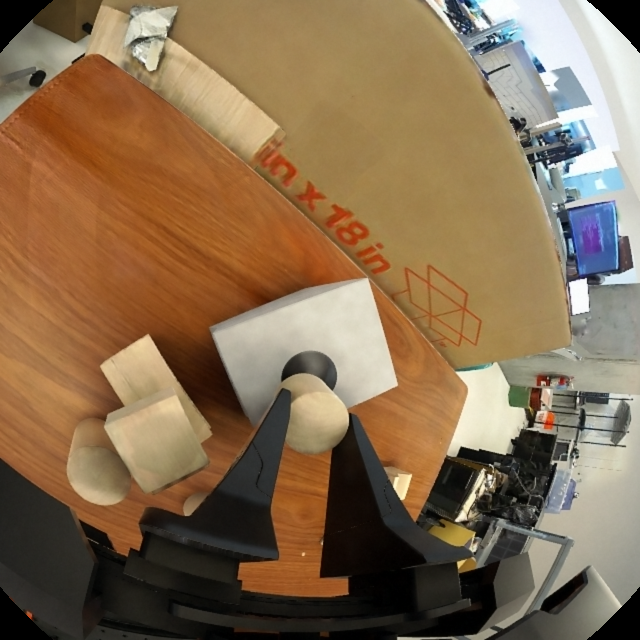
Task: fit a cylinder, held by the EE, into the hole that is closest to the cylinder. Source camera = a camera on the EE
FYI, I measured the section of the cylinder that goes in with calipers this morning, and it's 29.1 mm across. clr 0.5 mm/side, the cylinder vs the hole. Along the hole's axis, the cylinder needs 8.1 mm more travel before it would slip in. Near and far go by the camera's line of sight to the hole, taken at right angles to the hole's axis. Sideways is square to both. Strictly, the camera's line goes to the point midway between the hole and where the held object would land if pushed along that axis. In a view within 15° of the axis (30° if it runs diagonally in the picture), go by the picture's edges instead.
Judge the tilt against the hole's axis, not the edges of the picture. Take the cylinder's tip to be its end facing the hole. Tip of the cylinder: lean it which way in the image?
Right
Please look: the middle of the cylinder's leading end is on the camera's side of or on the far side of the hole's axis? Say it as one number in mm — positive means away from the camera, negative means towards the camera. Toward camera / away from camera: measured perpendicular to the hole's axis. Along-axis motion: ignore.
5
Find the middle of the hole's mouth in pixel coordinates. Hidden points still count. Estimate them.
(309, 378)
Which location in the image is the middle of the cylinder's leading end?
(301, 400)
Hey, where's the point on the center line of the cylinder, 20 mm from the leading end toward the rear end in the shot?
(311, 415)
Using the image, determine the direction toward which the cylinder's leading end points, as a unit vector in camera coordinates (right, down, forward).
[-0.26, -0.07, 0.96]
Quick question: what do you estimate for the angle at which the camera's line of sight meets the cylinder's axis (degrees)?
23
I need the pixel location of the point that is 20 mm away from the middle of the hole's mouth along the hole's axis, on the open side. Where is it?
(318, 390)
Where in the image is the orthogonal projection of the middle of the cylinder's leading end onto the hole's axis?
(313, 382)
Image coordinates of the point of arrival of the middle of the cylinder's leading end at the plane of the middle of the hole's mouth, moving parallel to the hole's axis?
(299, 395)
